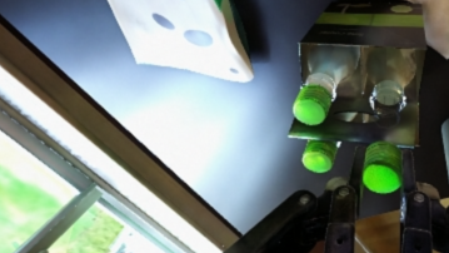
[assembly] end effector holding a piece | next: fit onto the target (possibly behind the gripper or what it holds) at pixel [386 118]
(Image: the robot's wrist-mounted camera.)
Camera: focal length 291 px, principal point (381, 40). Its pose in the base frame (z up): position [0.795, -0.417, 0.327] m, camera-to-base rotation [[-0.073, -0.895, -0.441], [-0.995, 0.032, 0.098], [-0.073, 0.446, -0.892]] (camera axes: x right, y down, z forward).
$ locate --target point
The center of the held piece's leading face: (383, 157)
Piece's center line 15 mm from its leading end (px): (382, 174)
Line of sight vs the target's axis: 42 degrees
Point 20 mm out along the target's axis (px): (384, 138)
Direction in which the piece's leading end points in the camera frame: [0.04, -0.33, 0.94]
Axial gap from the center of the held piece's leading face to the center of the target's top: 29.9 mm
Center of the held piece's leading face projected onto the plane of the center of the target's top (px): (386, 124)
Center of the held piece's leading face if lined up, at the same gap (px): (383, 150)
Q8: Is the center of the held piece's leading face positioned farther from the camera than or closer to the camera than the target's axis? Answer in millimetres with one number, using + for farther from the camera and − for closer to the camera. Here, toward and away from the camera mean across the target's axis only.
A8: 6.0
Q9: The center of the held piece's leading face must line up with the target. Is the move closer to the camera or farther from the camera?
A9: Closer
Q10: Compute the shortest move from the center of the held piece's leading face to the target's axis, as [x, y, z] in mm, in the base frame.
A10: [5.9, -0.5, 0.0]
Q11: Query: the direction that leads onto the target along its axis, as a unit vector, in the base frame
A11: [0.00, 0.00, -1.00]
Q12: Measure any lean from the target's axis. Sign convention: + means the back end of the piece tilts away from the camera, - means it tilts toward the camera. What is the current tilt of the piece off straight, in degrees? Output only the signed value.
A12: -8
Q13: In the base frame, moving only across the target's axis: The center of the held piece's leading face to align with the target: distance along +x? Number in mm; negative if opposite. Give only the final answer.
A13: 5.9
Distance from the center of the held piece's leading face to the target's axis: 6.0 mm
